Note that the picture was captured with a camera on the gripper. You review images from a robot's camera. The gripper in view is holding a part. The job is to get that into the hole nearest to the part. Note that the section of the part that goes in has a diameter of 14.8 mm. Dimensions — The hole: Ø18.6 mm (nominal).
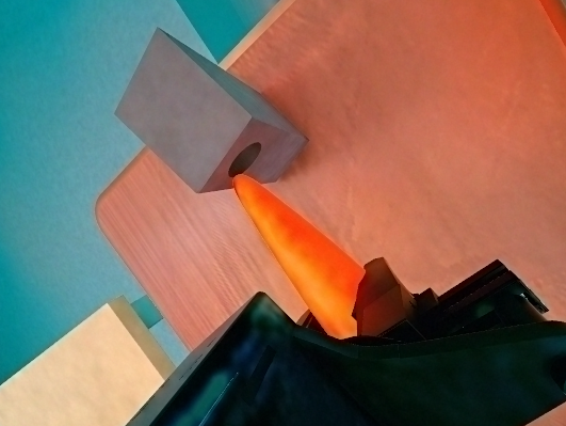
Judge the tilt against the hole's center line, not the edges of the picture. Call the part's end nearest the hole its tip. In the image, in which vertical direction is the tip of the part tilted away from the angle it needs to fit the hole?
Up
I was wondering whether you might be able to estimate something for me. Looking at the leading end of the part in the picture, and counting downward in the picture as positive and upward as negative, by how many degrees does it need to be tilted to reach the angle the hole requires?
+4°
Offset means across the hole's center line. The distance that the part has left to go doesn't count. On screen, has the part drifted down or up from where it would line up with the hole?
Down
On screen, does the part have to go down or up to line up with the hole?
Up
